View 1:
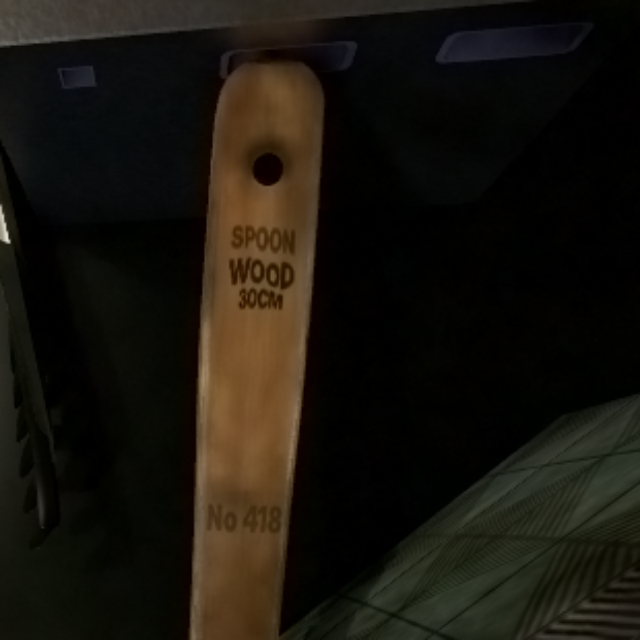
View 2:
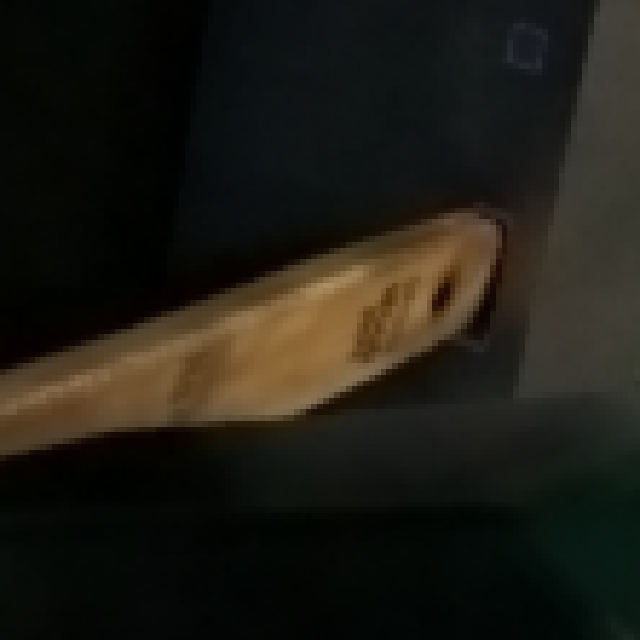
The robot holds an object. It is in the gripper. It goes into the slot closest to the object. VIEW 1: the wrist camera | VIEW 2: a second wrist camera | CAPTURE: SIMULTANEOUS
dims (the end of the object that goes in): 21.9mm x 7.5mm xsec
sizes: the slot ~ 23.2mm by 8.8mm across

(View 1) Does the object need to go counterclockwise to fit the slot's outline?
Yes

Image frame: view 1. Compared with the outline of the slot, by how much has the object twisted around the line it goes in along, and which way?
Clockwise, 6.0°.

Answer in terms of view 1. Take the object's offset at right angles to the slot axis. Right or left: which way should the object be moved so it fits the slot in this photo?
right

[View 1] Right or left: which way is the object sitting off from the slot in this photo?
left

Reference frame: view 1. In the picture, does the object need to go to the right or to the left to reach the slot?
It needs to go to the right.

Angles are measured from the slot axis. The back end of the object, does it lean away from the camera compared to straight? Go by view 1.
No
